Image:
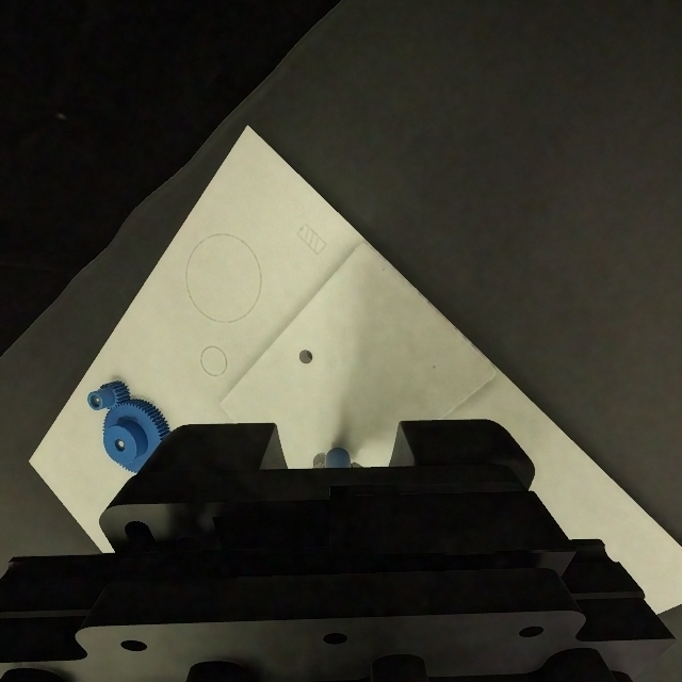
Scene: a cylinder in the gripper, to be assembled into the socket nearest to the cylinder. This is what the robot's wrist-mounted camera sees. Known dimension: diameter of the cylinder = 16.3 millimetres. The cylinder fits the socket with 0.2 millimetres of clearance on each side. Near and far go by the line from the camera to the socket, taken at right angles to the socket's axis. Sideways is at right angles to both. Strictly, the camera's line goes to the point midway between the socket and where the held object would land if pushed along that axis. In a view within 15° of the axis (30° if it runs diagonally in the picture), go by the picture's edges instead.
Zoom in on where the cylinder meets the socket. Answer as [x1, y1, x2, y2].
[290, 410, 400, 520]
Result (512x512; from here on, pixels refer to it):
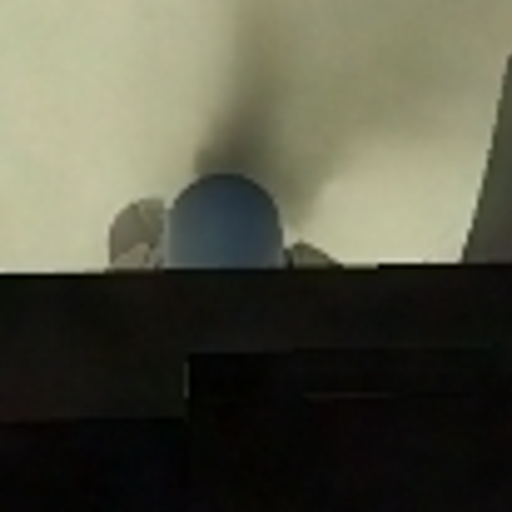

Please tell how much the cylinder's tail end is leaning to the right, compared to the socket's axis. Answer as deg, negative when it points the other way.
11

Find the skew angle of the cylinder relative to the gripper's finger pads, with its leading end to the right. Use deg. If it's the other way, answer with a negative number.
0

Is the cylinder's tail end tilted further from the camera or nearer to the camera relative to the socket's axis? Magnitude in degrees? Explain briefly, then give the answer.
Leading end at (223, 231)
10 mm back along its center line: (223, 265)
If it were straight, that would be at (203, 273)
The difference has a component of 15.3 px nearer to the camera
At about 6.79 px/mm, that's 15.3 / 6.79 = 2.3 mm
Its tail end leans asin(2.3 / 10) = 13° that way, so its leading end points further from the camera
Final answer: 13 deg nearer

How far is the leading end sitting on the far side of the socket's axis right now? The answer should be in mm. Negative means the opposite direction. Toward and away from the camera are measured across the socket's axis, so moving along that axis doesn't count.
-10.4

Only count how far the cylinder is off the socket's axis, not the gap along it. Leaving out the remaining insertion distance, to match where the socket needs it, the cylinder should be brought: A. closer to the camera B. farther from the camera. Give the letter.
B

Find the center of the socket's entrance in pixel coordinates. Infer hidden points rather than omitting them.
(163, 253)

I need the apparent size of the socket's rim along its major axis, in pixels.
120

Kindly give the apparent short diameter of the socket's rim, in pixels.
102

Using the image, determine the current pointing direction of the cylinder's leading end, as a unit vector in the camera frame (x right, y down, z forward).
[-0.02, -0.01, 1.00]

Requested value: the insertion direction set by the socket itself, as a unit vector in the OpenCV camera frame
[0.24, -0.13, 0.96]

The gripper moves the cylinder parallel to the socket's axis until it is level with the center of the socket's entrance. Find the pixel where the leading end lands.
(229, 217)

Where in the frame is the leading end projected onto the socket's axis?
(155, 268)
